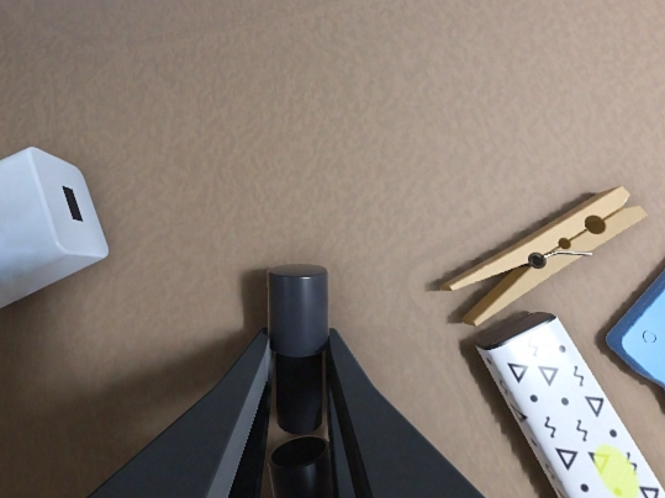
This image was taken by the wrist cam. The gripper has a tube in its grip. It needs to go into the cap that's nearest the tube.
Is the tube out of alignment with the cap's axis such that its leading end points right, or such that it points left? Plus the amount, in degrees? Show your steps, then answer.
Leading end at [299, 418]
30 mm back along its center line: [298, 316]
If it were straight, that would be at [280, 312]
The difference has a component of 16.4 px right
At about 3.33 px/mm, that's 16.4 / 3.33 = 4.9 mm
Its rear end leans asin(4.9 / 30) = 9° that way, so its leading end points left
So: 9° left

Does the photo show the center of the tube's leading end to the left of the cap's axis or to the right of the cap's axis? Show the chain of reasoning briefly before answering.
Leading end at [299, 418], cap at [298, 450]
Gap along the axis ≈ 6.9 mm
Pushed straight in, it lands at [304, 444]
Its miss has a component of 6.6 px right
Scale that way ≈ 3.57 px/mm
Offset = 6.6 / 3.57 = 1.8 mm
So: Right

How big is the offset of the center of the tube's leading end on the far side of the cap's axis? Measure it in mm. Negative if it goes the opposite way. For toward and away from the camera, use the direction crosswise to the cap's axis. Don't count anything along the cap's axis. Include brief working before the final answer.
Leading end at [299, 418], cap at [298, 450]
Gap along the axis ≈ 6.9 mm
Pushed straight in, it lands at [304, 444]
Its miss has a component of 4.4 px to the far side
Scale that way ≈ 1.66 px/mm
Offset = 4.4 / 1.66 = 2.7 mm
So: 2.7

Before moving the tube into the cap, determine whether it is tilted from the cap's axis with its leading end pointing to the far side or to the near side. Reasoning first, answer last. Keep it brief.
If it were straight, the tube would be seen about 71° from end-on
It's seen about 56° from end-on
Its rear end leans 71 - 56 = 15° to the near side, so its leading end points to the far side
So: Far side
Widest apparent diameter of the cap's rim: 56 px
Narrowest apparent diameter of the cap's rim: 26 px
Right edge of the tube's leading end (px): [322, 416]
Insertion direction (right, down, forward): [0.20, 0.95, -0.23]
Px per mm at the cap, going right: 3.6
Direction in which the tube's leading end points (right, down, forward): [0.01, 1.00, 0.02]
